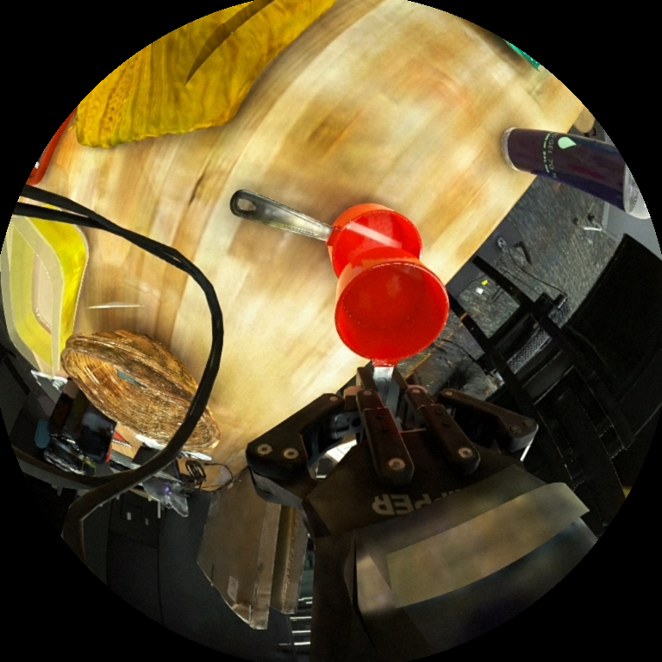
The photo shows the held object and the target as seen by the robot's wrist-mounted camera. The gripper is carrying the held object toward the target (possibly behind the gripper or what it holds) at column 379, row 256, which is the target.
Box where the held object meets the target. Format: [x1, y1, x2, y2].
[270, 180, 460, 370]
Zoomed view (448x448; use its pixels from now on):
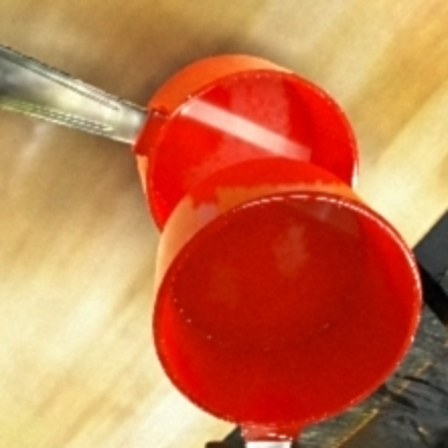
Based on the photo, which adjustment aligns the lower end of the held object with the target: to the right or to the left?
Right
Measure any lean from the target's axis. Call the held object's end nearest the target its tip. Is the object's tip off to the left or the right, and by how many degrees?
The right, 7.6°
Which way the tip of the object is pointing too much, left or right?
It points too much to the right.
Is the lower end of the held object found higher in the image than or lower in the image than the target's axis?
Lower
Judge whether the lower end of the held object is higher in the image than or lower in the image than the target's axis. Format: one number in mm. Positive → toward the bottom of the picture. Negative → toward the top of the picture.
8.5
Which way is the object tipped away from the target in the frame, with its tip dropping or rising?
dropping
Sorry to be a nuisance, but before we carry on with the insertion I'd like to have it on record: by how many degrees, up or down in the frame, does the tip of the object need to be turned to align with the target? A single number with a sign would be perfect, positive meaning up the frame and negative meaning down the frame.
+5.0°
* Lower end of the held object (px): (267, 262)
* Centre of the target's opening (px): (258, 180)
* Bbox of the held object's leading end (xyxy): [157, 155, 369, 352]
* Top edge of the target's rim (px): (267, 75)
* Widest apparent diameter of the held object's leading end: 215 px
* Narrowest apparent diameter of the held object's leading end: 192 px
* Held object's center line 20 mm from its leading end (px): (282, 298)
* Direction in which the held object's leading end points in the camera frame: [0.00, -0.58, 0.82]
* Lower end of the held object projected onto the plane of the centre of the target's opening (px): (231, 204)
